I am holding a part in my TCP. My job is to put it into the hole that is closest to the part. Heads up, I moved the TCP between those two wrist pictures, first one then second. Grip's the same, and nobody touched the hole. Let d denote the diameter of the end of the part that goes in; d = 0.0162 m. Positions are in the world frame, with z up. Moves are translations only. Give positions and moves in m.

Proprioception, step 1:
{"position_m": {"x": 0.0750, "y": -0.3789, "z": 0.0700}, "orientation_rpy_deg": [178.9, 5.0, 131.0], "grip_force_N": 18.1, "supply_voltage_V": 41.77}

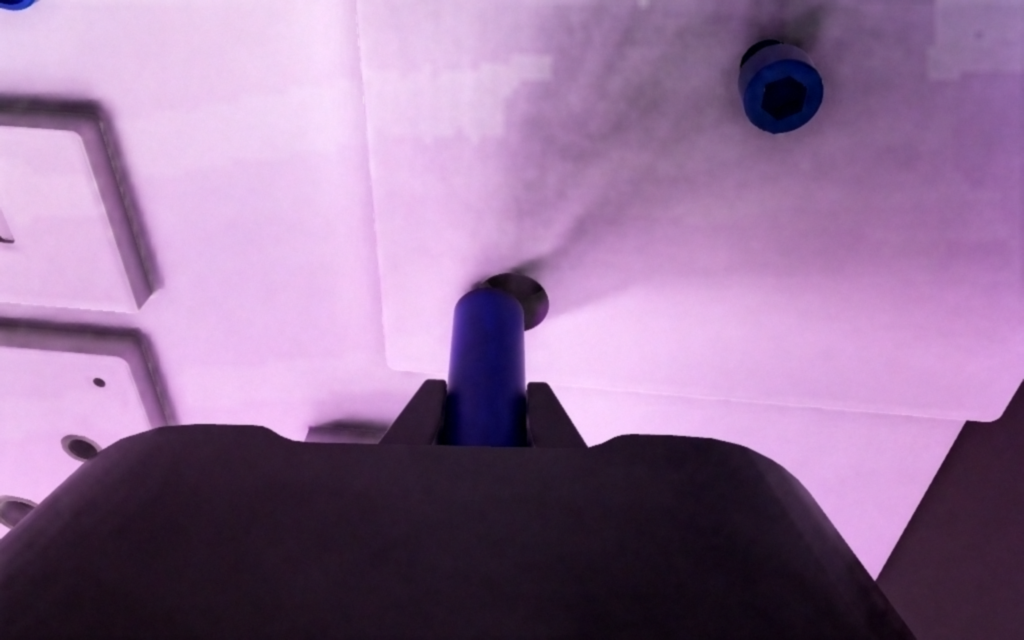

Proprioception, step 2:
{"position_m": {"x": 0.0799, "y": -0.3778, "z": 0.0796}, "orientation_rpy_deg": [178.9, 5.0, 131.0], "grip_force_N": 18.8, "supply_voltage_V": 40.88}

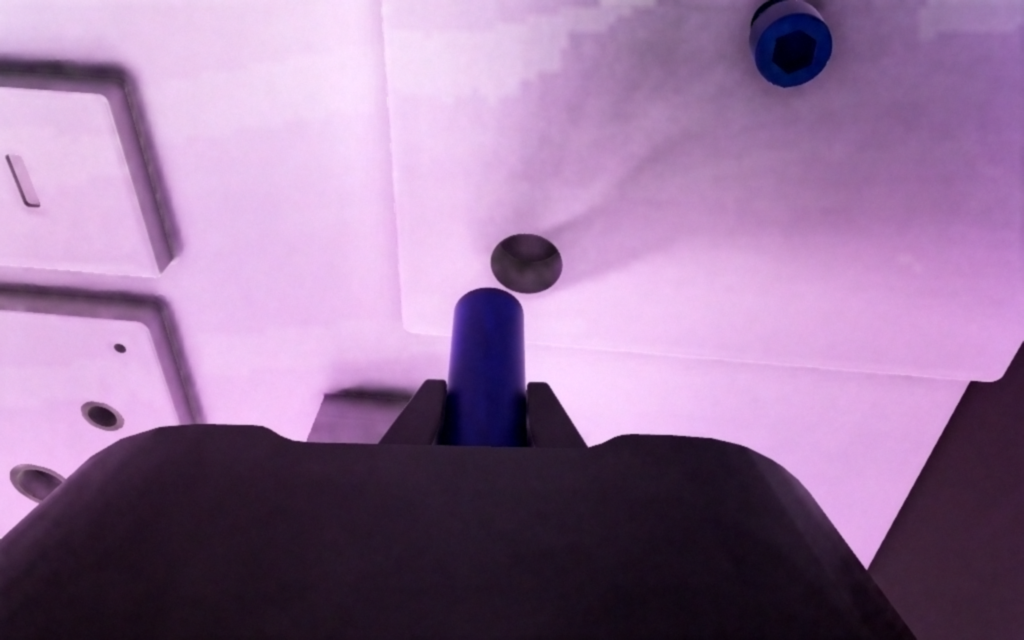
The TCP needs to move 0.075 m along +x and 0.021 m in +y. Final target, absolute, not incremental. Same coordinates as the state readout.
{"x": 0.1549, "y": -0.3568, "z": 0.0796}
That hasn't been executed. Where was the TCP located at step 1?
{"x": 0.0750, "y": -0.3789, "z": 0.0700}
